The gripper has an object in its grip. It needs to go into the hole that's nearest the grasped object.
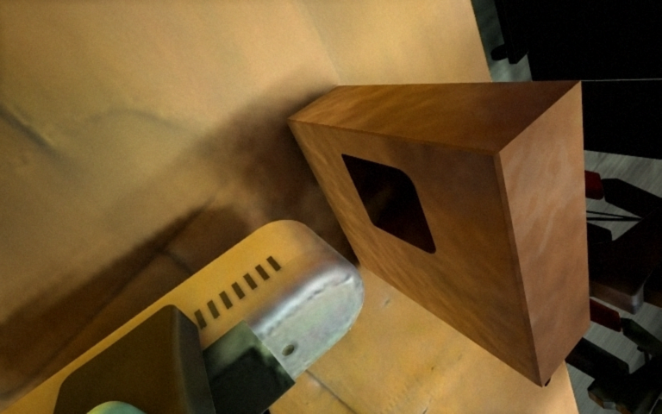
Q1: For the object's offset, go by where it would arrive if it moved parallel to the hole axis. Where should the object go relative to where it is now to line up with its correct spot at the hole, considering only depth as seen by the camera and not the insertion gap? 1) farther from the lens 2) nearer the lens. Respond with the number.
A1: 2
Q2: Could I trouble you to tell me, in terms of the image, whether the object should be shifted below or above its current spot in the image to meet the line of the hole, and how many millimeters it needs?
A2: Above, 1.6 mm
